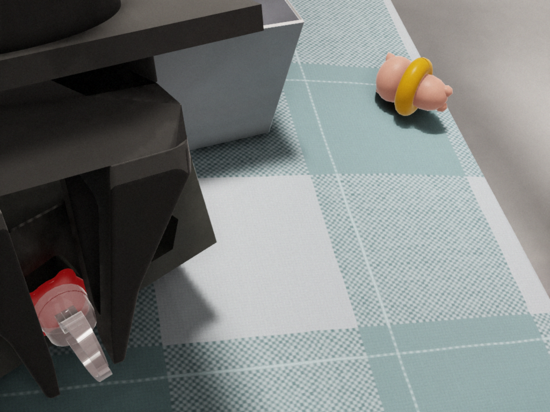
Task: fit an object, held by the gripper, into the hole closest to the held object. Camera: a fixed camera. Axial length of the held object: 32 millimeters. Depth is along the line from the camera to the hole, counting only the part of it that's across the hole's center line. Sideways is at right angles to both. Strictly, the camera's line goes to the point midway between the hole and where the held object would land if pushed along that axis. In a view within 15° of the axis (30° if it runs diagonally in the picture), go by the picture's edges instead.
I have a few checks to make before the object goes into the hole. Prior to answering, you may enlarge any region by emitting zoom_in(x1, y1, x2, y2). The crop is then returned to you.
zoom_in(0, 200, 190, 390)
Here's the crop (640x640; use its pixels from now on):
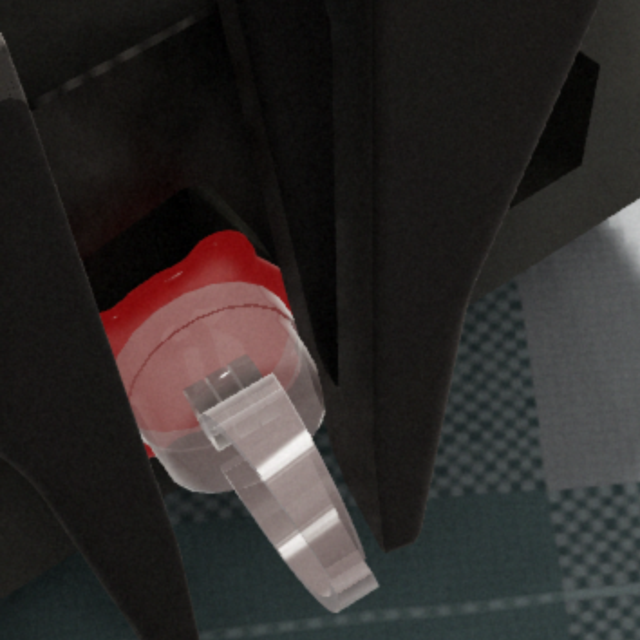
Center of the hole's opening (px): x=170, y=319
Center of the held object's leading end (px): x=183, y=335
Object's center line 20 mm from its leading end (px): x=283, y=481
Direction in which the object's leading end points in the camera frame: [-0.59, -0.54, 0.59]
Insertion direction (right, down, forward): [-0.62, -0.32, 0.72]
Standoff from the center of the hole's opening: 3 mm
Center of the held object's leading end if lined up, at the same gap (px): x=186, y=334
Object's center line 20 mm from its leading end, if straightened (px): x=283, y=432
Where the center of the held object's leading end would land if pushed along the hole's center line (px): x=168, y=320
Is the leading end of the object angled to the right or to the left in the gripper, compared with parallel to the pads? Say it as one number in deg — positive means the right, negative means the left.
-8
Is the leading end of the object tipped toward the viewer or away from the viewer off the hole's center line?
Toward
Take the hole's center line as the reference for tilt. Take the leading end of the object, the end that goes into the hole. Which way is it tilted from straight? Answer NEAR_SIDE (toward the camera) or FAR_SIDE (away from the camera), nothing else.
NEAR_SIDE
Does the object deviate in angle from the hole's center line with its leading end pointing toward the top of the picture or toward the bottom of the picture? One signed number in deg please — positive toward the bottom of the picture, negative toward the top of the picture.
-8
